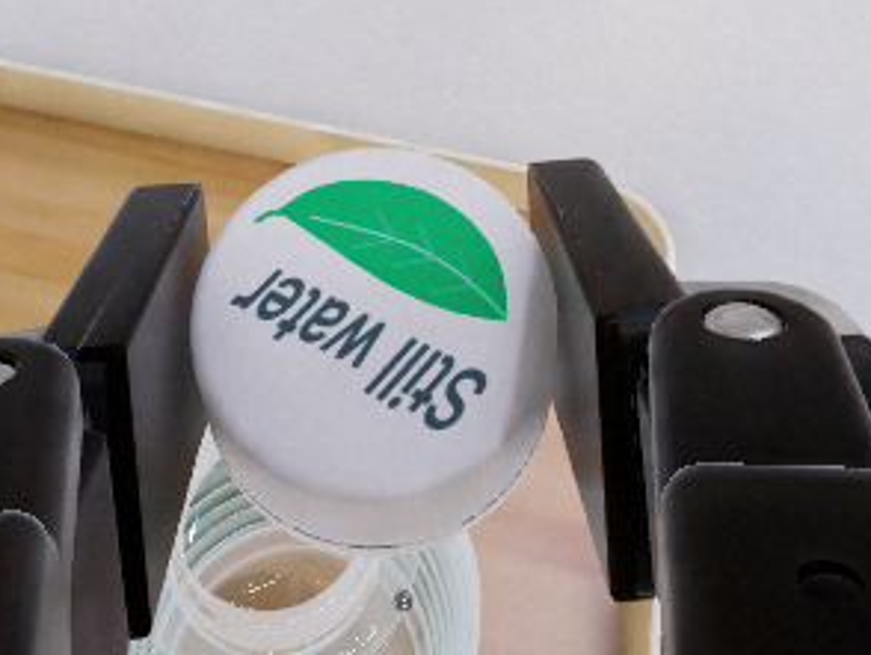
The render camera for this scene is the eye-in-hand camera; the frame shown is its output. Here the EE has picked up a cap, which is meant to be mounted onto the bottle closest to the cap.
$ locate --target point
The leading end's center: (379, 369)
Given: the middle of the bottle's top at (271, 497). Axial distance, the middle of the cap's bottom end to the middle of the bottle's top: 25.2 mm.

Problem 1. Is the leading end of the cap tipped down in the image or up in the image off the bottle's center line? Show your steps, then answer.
Leading end at (379, 369)
10 mm back along its center line: (375, 327)
If it were straight, that would be at (384, 332)
The difference has a component of 4.8 px up in the image
At about 11.11 px/mm, that's 4.8 / 11.11 = 0.4 mm
Its tail end leans asin(0.4 / 10) = 2° that way, so its leading end points down in the image
So: down
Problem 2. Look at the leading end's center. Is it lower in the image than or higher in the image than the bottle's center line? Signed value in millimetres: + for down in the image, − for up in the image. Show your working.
Leading end at (379, 369), bottle at (271, 497)
Gap along the axis ≈ 25.2 mm
Pushed straight on, it lands at (369, 443)
Its miss has a component of 55.5 px up in the image
Scale that way ≈ 9.61 px/mm
Offset = 55.5 / 9.61 = 5.8 mm
So: -5.8
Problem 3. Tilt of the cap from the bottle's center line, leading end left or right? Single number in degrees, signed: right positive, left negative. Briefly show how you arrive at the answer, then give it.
Leading end at (379, 369)
10 mm back along its center line: (375, 327)
If it were straight, that would be at (384, 332)
The difference has a component of 8.6 px left
At about 11.21 px/mm, that's 8.6 / 11.21 = 0.8 mm
Its tail end leans asin(0.8 / 10) = 5° that way, so its leading end points right
So: 5
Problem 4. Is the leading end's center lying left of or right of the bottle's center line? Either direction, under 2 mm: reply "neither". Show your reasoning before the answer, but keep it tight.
Leading end at (379, 369), bottle at (271, 497)
Gap along the axis ≈ 25.2 mm
Pushed straight on, it lands at (369, 443)
Its miss has a component of 95.7 px right
Scale that way ≈ 9.04 px/mm
Offset = 95.7 / 9.04 = 10.6 mm
So: right
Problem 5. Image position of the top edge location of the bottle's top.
(279, 378)
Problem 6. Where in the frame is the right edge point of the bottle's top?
(388, 499)
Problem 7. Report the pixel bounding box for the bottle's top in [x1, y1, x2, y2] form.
[152, 378, 388, 631]
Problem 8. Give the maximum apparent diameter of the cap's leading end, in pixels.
347 px
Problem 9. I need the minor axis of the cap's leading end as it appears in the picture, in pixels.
339 px
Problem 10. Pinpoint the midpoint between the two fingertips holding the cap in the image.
(374, 273)
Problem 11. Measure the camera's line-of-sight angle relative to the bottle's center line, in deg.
13°
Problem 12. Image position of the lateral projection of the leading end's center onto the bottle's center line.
(263, 430)
